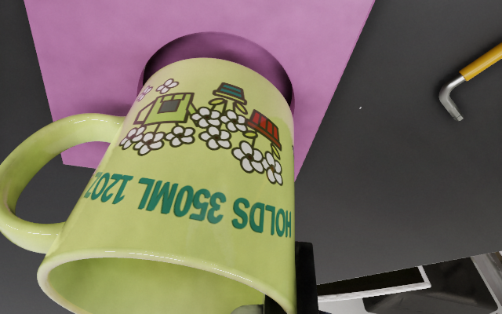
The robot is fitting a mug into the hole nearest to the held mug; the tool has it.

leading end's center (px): [216, 125]
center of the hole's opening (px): [216, 109]
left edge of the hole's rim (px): [136, 98]
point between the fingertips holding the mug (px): [287, 253]
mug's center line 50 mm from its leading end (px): [197, 201]
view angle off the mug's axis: 43.1°
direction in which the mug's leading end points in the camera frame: [0.09, -0.73, 0.68]
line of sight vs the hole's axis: 33.9°
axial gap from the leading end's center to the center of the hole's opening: 7.0 mm
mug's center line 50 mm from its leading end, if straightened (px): [208, 195]
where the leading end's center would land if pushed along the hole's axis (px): [217, 118]

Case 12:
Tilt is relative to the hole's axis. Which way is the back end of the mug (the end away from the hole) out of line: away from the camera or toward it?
Away from the camera

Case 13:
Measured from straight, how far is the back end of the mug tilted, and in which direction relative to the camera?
6.1°, away from the camera

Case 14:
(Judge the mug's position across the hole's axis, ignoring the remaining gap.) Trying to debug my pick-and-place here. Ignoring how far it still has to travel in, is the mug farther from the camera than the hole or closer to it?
Farther

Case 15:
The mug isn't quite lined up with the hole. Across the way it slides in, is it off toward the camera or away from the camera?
away

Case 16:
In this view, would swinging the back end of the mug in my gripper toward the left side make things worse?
Yes

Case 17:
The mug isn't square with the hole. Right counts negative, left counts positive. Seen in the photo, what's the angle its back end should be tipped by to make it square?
-5.0°
